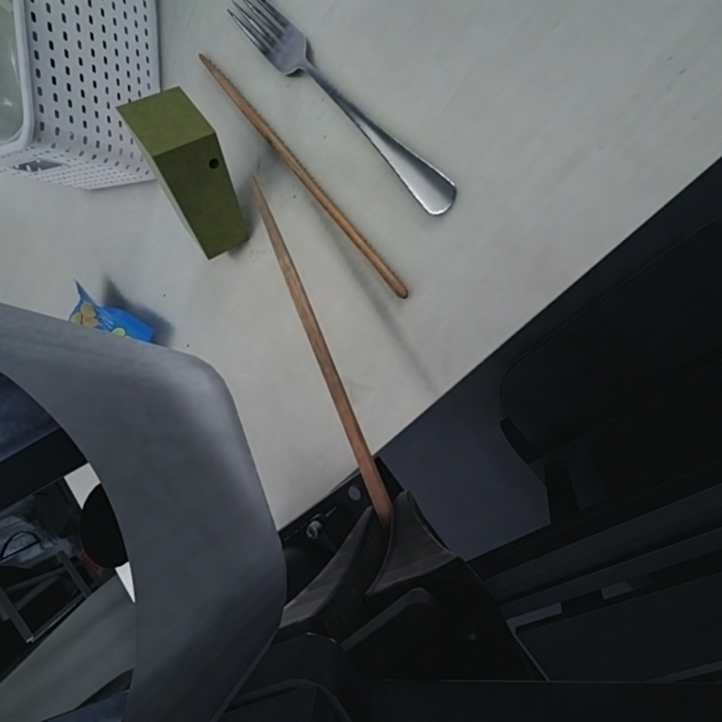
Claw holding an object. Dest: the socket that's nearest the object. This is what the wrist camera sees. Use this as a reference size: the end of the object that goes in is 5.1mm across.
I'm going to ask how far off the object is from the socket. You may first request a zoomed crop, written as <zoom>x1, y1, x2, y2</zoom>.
<zoom>180, 120, 290, 230</zoom>
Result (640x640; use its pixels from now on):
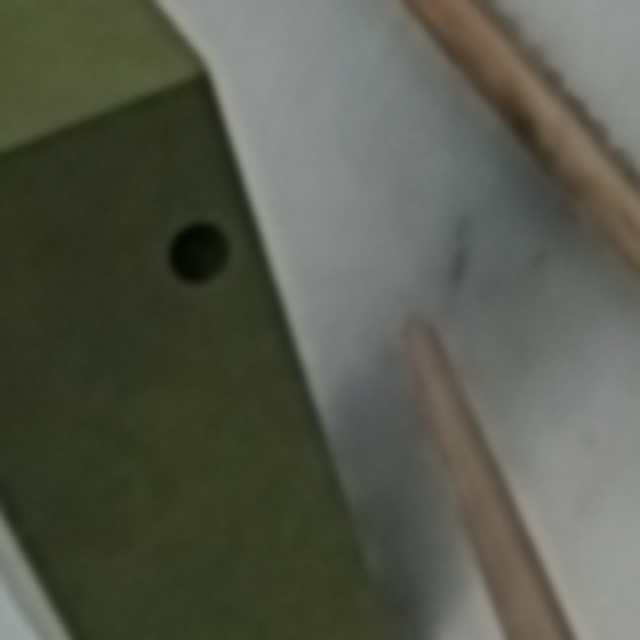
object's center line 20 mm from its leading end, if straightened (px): [525, 459]
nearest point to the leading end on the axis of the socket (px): [295, 376]
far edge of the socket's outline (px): [218, 275]
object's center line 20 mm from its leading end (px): [470, 465]
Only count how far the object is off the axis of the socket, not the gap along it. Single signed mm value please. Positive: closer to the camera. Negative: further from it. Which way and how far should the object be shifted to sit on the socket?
3.4
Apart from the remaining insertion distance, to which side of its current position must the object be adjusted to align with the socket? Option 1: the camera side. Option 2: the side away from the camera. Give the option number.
1
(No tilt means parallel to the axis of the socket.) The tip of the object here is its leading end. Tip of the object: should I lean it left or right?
Left.
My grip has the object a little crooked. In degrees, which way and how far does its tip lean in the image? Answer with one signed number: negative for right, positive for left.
-13°
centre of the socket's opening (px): [199, 253]
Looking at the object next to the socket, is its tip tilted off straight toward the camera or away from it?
Its tip is tilted off away from the camera.
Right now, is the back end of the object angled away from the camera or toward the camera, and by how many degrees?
Toward the camera, 9 degrees
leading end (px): [410, 316]
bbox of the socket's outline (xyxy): [169, 223, 229, 283]
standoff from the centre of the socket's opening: 17.5 mm
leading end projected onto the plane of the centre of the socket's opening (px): [313, 196]
